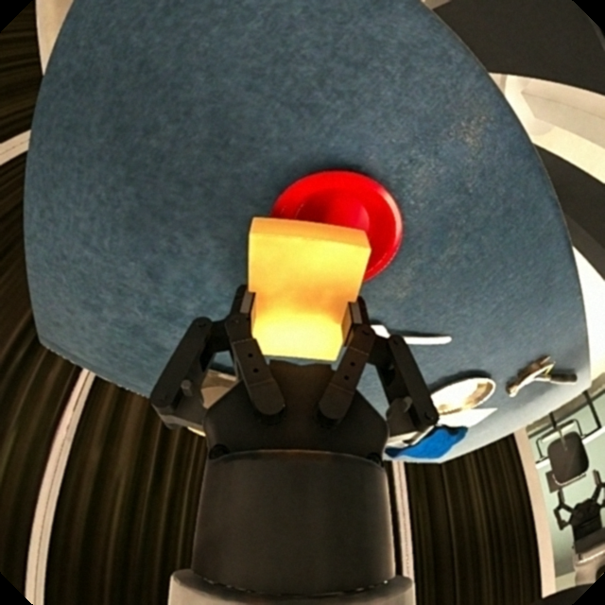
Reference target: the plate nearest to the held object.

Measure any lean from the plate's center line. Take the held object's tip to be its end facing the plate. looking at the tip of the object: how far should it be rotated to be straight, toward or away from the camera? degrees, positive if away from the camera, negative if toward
-4°

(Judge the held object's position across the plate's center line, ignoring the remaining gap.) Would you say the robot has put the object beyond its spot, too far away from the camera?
Yes

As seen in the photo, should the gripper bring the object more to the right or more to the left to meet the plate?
It should bring it more to the right.

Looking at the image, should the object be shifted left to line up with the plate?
No

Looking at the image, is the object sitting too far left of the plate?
Yes
